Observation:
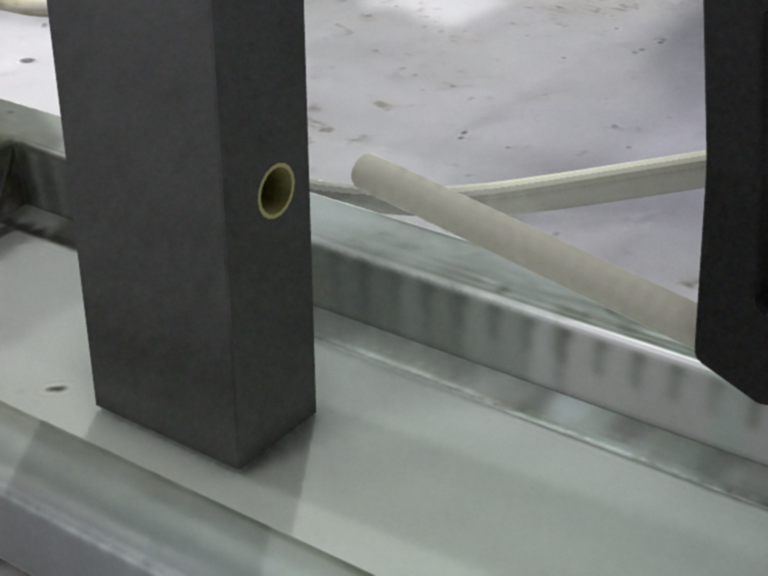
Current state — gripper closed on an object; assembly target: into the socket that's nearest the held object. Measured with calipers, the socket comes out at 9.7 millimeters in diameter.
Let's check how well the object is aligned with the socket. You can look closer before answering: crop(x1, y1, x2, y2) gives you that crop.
crop(150, 50, 430, 330)
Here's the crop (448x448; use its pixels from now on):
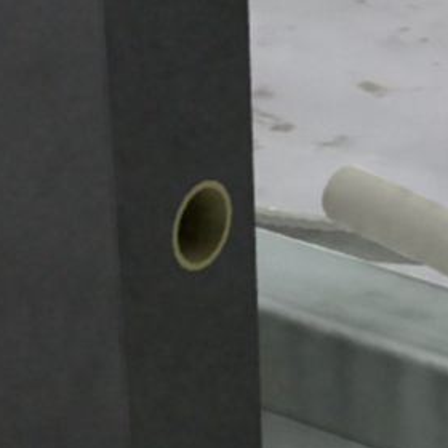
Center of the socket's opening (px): (202, 225)
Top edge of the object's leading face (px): (351, 162)
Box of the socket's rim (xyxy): [177, 187, 227, 263]
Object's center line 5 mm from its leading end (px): (371, 205)
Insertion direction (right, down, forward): [-0.82, -0.28, 0.51]
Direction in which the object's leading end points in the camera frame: [-0.77, -0.40, 0.49]
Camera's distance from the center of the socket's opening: 27.3 cm
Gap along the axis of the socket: 17.6 mm
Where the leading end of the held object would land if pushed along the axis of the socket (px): (223, 156)
